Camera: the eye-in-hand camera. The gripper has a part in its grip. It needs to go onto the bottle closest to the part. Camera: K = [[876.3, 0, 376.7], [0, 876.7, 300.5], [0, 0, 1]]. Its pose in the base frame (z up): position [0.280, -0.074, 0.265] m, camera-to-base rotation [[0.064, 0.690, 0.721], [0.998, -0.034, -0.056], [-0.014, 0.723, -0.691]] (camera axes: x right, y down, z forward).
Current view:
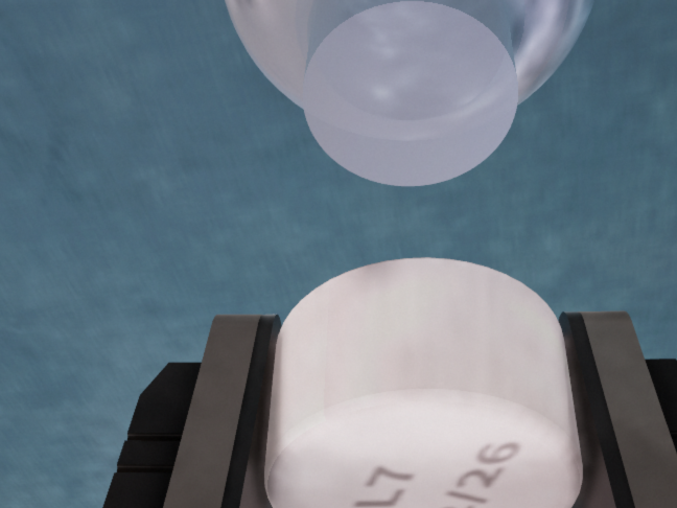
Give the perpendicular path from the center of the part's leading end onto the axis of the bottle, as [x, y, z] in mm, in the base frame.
[-15.6, -0.1, 0.0]
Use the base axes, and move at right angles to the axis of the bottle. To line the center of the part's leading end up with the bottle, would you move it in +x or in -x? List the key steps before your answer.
Move right ≈ -0.3 mm, along [0.02, 1.00, 0.00]
Move away from the camera ≈ -15.6 mm, along [1.00, -0.02, 0.00]
x: -0.3 × 0.02 + -15.6 × 1.0 = -15.6 mm
Answer: -x
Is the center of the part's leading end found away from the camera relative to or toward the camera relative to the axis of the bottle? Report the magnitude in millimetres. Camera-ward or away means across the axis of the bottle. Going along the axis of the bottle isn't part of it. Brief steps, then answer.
Leading end at (419, 359), bottle at (410, 102)
Gap along the axis ≈ 27.3 mm
Pushed straight on, it lands at (415, 202)
Its miss has a component of 99.5 px away from the camera
Scale that way ≈ 6.37 px/mm
Offset = 99.5 / 6.37 = 15.6 mm
Answer: Away, 15.6 mm
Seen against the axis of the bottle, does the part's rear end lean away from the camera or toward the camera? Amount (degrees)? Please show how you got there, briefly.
If it were straight, the part would be seen about 50° from end-on
It's seen about 51° from end-on
Its rear end leans 51 - 50 = 1° away from the camera, so its leading end points toward the camera
Answer: Away, 1°
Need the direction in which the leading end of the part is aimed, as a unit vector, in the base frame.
[-0.01, -0.01, -1.00]
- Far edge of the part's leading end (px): (420, 440)
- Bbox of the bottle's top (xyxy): [303, 3, 517, 185]
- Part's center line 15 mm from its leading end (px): (423, 474)
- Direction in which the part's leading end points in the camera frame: [0.00, -0.73, 0.68]
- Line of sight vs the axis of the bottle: 34°
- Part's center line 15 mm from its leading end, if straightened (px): (422, 474)
